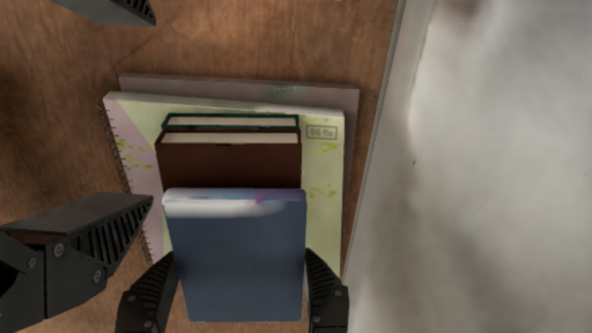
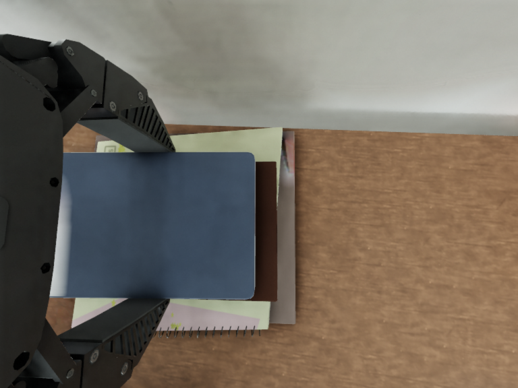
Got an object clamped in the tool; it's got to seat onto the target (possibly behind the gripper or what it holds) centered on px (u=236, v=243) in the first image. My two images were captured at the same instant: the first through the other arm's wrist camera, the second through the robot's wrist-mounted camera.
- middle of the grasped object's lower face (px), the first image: (242, 256)
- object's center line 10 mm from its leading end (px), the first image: (241, 266)
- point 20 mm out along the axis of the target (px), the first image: (234, 260)
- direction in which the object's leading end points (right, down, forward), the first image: [-0.02, -0.58, 0.81]
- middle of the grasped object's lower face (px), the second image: (157, 222)
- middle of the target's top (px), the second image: (155, 229)
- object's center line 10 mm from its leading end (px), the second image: (151, 223)
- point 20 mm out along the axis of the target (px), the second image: (141, 230)
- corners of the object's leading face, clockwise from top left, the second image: (66, 156), (255, 155), (255, 294), (55, 292)
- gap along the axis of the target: 9.3 mm
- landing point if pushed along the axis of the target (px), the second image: (163, 222)
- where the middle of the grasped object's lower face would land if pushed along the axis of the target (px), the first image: (243, 249)

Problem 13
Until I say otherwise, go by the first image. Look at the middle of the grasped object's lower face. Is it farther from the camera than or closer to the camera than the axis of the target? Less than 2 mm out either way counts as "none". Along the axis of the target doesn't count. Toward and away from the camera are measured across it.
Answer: farther

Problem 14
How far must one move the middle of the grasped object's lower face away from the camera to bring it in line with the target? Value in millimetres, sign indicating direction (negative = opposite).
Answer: -5.4

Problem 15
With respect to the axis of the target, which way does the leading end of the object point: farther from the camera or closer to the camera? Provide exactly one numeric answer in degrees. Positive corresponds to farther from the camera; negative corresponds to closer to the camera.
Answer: -4

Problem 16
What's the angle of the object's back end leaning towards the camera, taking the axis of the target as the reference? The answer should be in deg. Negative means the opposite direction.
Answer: -4

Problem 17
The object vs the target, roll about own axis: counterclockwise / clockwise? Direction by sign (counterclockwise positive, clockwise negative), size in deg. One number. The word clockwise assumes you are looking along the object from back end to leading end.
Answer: 0

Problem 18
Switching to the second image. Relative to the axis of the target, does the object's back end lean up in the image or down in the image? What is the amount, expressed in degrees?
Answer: down, 1°
